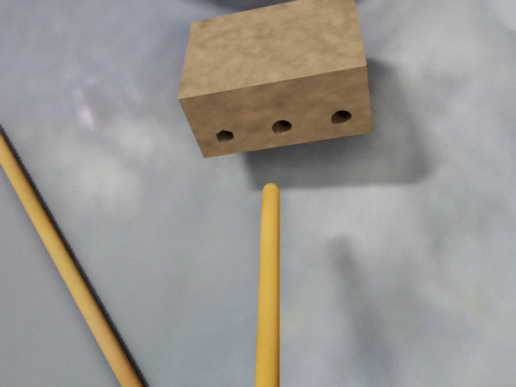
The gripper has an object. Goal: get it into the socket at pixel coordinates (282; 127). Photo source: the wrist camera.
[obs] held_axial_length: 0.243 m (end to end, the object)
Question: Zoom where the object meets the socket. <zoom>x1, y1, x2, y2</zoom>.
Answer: <zoom>190, 100, 380, 290</zoom>
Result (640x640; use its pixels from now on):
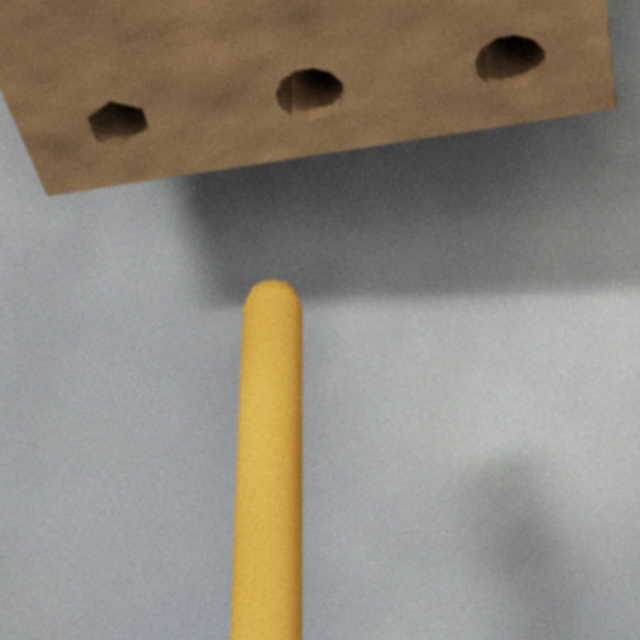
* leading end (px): (272,295)
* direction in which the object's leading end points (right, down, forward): [0.03, -0.77, 0.64]
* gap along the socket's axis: 23 mm

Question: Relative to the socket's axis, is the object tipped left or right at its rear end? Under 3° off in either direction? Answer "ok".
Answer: ok
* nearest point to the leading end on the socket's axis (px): (312,241)

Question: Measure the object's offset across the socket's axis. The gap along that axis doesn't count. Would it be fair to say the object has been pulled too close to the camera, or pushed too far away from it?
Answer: pushed

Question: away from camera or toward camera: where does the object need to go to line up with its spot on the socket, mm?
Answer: toward camera, 9 mm

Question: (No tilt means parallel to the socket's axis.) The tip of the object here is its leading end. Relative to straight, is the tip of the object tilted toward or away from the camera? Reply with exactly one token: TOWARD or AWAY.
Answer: TOWARD
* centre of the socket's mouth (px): (310,94)
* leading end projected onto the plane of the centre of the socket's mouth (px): (273,149)
